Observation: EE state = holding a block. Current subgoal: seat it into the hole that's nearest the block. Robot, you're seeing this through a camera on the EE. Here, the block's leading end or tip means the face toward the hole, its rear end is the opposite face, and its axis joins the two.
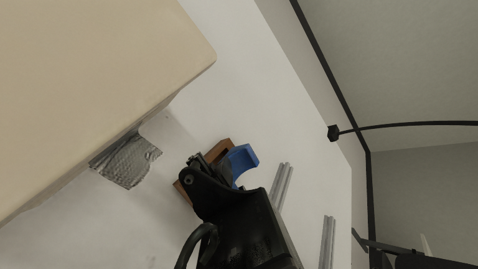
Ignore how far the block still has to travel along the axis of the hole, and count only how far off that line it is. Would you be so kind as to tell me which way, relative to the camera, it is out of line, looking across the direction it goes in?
Away from the camera
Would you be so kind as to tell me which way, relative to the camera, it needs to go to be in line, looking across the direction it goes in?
Toward the camera
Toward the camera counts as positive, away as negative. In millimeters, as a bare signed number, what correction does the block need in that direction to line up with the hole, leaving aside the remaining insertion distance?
2.4
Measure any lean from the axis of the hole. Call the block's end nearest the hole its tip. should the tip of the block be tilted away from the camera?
yes
